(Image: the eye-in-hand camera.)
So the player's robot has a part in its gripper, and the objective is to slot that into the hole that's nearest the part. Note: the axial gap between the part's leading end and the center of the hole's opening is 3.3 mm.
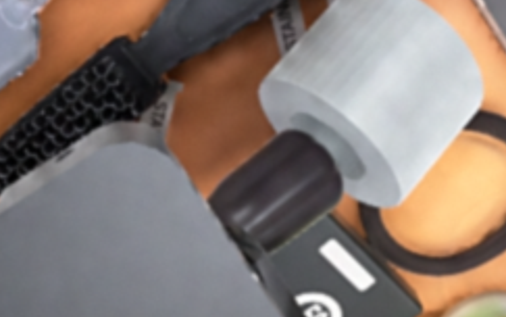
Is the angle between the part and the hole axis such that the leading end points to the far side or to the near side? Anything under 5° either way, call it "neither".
neither
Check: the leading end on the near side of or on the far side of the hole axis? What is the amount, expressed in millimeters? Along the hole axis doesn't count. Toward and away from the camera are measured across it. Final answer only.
0.4 mm to the near side
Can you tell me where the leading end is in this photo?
(322, 157)
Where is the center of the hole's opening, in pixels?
(327, 147)
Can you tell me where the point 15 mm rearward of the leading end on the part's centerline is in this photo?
(280, 190)
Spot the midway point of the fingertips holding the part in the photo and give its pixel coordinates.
(141, 284)
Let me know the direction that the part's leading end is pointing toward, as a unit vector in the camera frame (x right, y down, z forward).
[0.76, -0.61, 0.21]
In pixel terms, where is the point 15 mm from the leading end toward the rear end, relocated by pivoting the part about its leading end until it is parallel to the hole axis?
(287, 198)
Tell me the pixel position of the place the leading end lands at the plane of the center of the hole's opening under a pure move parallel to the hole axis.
(330, 148)
